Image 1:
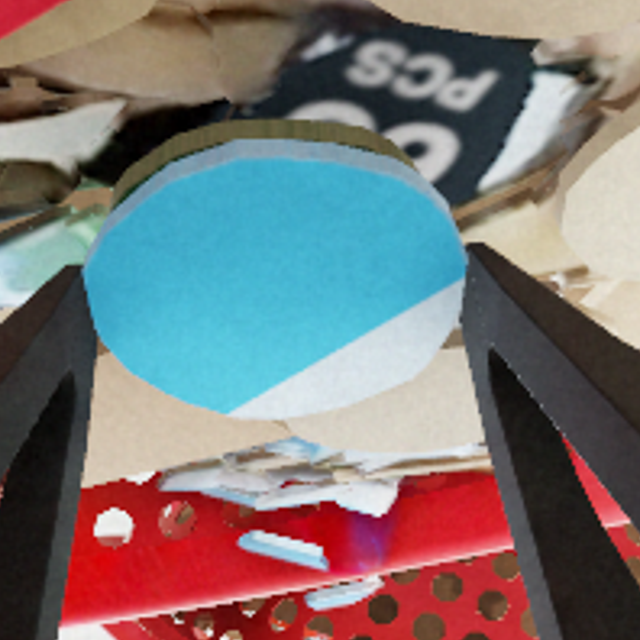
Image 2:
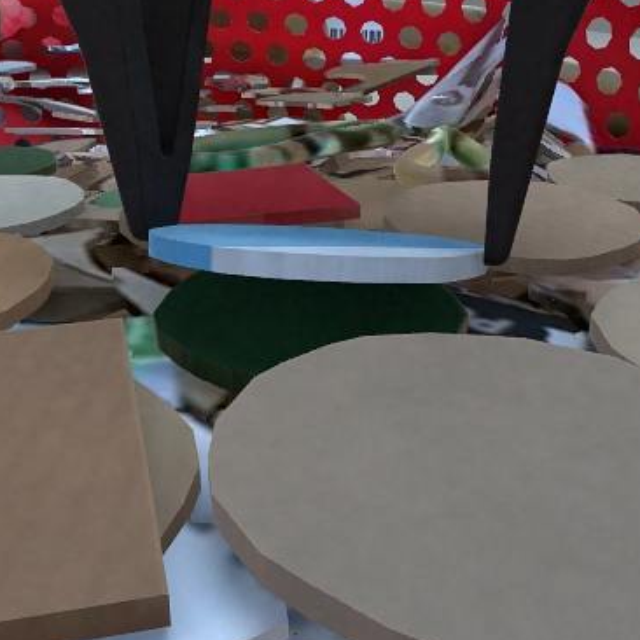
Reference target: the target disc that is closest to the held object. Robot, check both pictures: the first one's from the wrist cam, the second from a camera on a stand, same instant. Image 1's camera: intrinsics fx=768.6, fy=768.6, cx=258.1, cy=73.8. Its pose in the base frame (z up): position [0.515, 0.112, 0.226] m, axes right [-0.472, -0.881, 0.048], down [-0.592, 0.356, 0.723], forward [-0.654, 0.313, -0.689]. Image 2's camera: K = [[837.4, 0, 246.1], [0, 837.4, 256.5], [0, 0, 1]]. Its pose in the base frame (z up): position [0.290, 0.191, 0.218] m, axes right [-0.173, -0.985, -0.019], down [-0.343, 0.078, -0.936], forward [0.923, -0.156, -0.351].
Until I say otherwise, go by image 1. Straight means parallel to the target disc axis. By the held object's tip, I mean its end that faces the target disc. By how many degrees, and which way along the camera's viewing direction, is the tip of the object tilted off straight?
15° away from the camera
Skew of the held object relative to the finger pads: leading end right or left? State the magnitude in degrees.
Hard to tell from this view: probably between 4° left and 28° right. A closer look or another angle would help.
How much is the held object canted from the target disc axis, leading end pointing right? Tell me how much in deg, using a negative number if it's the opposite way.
0
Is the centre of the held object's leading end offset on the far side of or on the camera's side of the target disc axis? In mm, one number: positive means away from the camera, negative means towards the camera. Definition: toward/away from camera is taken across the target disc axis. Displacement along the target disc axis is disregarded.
-1
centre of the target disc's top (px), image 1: (272, 239)
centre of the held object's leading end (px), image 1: (276, 283)
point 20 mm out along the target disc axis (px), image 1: (280, 362)
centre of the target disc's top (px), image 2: (310, 304)
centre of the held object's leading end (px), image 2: (312, 259)
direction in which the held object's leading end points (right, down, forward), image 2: [-0.05, 0.99, 0.11]
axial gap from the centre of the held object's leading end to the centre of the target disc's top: 8 mm
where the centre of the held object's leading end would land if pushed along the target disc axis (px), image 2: (312, 303)
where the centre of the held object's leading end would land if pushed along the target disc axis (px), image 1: (272, 237)
